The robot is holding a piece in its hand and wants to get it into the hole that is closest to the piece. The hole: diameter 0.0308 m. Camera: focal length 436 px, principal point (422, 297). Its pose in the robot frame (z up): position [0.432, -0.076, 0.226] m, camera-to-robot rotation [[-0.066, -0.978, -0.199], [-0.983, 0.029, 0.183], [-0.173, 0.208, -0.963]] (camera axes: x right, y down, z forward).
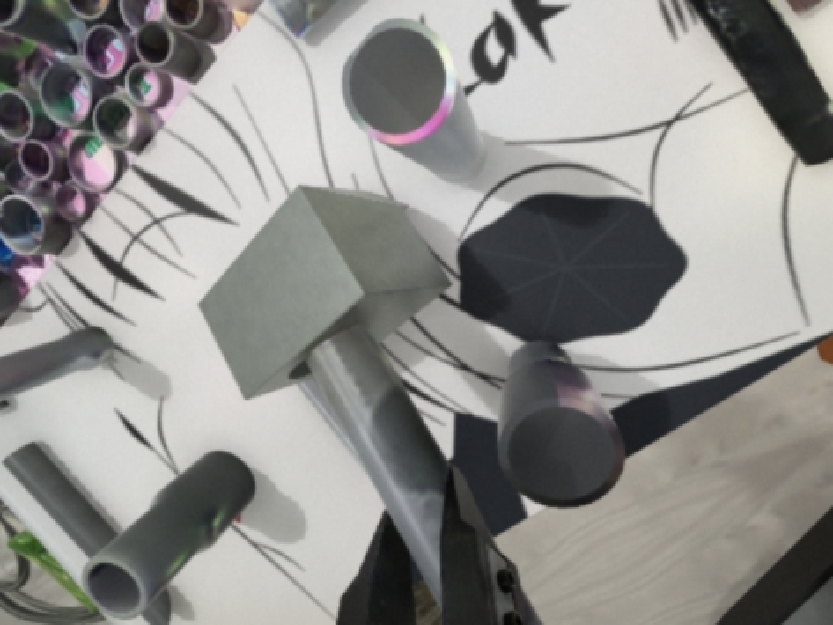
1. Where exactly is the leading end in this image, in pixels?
(338, 342)

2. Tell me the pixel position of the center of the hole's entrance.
(323, 358)

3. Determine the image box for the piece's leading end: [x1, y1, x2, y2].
[305, 323, 368, 361]

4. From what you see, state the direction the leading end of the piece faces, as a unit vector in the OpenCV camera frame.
[-0.52, -0.83, 0.22]

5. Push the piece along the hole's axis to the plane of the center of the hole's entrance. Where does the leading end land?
(336, 339)

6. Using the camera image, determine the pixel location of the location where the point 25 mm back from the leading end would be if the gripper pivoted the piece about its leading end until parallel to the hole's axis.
(371, 401)

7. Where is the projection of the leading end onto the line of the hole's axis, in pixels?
(325, 361)

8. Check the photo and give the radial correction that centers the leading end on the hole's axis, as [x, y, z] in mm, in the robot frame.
[-11.4, 10.9, -10.9]

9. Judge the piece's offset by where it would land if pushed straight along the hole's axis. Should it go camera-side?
No.

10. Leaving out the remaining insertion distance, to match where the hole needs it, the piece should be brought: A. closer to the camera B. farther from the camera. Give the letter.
B

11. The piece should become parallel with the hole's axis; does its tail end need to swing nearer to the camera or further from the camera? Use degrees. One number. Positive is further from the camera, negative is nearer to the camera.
-1

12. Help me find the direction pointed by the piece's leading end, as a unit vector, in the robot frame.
[0.80, 0.53, -0.29]
